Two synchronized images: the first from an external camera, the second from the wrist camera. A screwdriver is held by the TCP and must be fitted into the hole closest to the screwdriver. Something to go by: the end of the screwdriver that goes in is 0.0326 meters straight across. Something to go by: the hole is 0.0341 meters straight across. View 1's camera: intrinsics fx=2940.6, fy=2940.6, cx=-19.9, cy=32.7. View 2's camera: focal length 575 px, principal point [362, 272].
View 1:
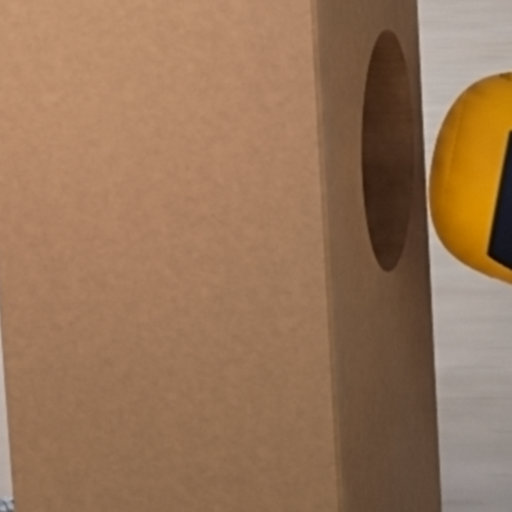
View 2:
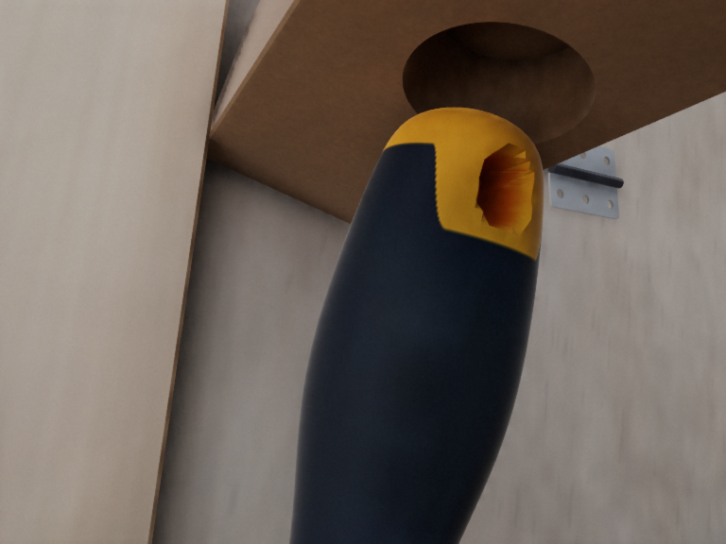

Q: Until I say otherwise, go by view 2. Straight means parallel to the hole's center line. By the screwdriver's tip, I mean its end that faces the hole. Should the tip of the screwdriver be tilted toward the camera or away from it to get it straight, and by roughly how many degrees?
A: Away from the camera, 14°

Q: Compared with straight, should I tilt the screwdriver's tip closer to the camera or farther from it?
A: Farther from the camera.

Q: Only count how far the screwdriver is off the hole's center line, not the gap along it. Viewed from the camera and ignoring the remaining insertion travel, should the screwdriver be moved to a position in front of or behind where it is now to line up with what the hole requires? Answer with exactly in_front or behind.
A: behind

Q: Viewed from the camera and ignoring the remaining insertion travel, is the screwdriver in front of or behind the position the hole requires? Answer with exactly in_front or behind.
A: in_front

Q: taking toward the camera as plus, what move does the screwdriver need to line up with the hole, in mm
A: -0.8 mm

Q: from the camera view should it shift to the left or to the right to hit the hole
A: to the right
